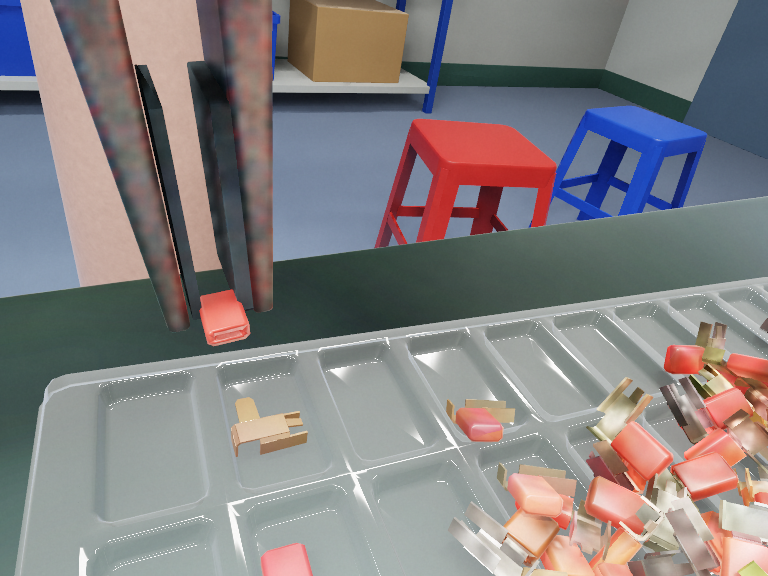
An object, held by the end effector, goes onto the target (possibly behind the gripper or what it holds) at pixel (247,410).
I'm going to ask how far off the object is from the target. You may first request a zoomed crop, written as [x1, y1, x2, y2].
[140, 290, 320, 470]
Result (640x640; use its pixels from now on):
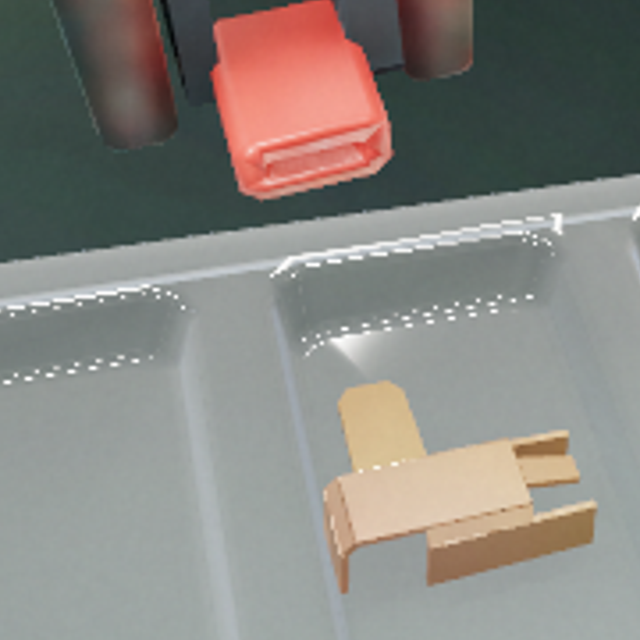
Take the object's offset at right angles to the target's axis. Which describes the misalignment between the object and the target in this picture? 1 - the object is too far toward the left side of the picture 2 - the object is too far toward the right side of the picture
1
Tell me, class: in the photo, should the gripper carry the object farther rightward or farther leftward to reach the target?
It should carry it farther rightward.
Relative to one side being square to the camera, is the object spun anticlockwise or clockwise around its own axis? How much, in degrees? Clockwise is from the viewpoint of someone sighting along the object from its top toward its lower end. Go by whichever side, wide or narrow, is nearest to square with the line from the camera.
5° anticlockwise
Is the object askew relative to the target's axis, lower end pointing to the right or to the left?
right
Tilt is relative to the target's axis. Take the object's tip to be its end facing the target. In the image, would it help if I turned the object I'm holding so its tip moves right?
No
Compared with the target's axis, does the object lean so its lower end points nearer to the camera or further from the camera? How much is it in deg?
3° further
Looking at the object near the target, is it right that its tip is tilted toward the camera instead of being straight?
No
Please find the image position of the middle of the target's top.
x=381, y=427
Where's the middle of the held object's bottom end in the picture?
x=300, y=123
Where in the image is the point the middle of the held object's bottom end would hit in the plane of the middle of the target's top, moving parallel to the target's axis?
x=309, y=443
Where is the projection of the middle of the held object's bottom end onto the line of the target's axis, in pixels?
x=381, y=110
